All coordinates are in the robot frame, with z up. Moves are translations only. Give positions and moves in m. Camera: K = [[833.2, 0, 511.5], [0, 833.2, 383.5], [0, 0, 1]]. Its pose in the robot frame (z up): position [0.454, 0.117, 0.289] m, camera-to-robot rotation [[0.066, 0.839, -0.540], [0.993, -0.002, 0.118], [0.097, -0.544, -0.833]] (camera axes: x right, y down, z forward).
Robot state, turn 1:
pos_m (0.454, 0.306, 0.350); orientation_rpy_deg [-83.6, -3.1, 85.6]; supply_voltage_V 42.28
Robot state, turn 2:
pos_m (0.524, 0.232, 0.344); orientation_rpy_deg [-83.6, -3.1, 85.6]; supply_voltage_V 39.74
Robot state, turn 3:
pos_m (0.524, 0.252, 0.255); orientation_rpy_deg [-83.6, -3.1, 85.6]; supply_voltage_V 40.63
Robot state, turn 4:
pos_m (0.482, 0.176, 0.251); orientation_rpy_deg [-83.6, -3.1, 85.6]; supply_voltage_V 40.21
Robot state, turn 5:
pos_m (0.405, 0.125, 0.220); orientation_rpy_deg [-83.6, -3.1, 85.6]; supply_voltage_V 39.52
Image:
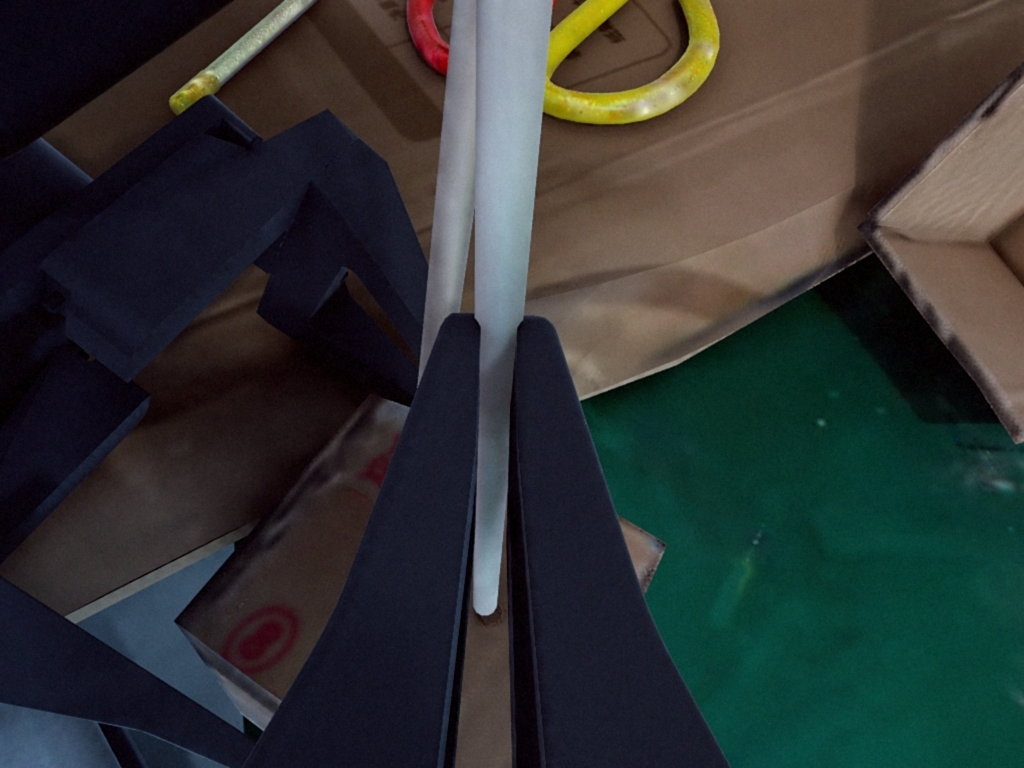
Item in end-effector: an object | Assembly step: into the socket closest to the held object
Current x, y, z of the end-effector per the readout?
(0.405, 0.125, 0.220)

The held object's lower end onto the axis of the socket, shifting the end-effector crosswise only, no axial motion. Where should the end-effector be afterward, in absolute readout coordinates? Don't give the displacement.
(0.405, 0.127, 0.220)

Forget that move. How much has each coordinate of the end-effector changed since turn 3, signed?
(-0.119, -0.127, -0.035)
